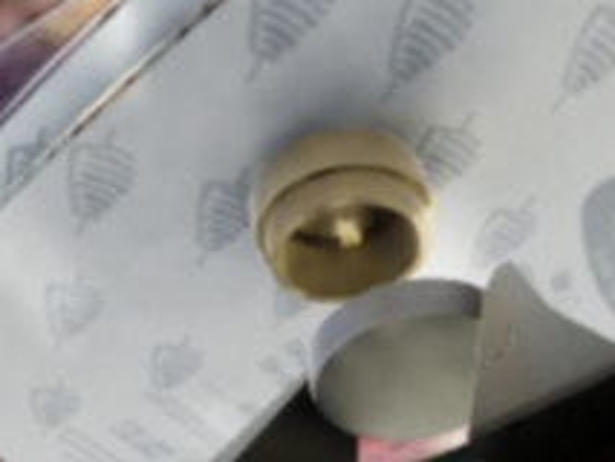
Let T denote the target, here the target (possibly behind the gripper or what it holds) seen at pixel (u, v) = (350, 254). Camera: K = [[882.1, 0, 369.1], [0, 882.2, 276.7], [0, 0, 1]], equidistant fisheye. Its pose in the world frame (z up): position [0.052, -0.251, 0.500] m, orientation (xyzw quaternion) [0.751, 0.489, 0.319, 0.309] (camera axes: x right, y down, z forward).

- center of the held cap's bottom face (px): [412, 348]
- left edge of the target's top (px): [270, 272]
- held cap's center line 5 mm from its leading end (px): [416, 369]
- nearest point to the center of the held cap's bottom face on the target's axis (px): [373, 361]
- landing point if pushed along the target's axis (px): [386, 242]

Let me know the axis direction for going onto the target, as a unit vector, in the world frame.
[0.00, 0.00, -1.00]

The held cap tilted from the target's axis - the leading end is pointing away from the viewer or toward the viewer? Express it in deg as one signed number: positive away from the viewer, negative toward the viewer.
6

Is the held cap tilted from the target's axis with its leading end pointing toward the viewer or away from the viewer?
away

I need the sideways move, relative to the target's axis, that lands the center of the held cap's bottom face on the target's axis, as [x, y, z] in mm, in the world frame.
[-0.2, -7.7, 0.0]

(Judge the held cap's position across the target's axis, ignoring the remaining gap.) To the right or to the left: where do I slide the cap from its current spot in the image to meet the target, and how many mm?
To the left, 7.6 mm

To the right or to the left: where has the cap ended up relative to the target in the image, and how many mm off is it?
To the right, 7.6 mm

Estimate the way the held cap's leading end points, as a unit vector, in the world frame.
[0.11, 0.02, -0.99]
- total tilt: 6°
